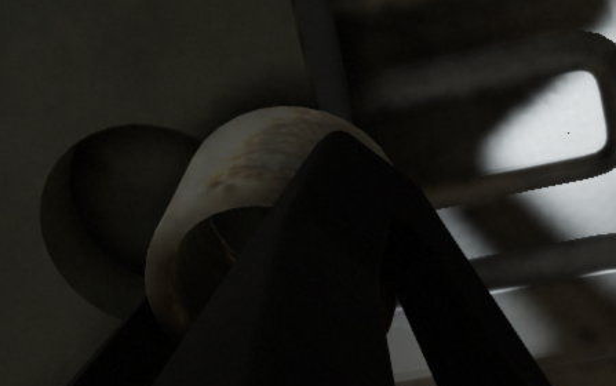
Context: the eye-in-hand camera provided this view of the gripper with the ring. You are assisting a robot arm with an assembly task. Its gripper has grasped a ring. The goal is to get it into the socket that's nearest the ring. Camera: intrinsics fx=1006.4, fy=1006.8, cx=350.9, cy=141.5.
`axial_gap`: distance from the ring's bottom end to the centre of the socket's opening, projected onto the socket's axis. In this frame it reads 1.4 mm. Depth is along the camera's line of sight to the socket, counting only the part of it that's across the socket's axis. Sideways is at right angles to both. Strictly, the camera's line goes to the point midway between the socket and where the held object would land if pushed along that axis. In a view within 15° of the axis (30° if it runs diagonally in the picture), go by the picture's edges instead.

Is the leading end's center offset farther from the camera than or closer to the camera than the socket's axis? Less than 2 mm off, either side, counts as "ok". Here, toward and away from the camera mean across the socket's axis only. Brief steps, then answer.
Leading end at (295, 202), socket at (151, 230)
Gap along the axis ≈ 1.4 mm
Pushed straight in, it lands at (297, 198)
Its miss has a component of 88.9 px closer to the camera
Scale that way ≈ 6.48 px/mm
Offset = 88.9 / 6.48 = 13.7 mm
So: closer
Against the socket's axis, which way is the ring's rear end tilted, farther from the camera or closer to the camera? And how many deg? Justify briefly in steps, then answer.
Leading end at (295, 202)
10 mm back along its center line: (283, 245)
If it were straight, that would be at (284, 238)
The difference has a component of 7.3 px farther from the camera
At about 7.12 px/mm, that's 7.3 / 7.12 = 1.0 mm
Its rear end leans asin(1.0 / 10) = 6° that way, so its leading end points closer to the camera
So: farther, 6°
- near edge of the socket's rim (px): (191, 135)
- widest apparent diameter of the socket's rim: 230 px
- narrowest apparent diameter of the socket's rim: 196 px
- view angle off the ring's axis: 33°
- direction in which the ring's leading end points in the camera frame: [0.11, -0.47, 0.88]
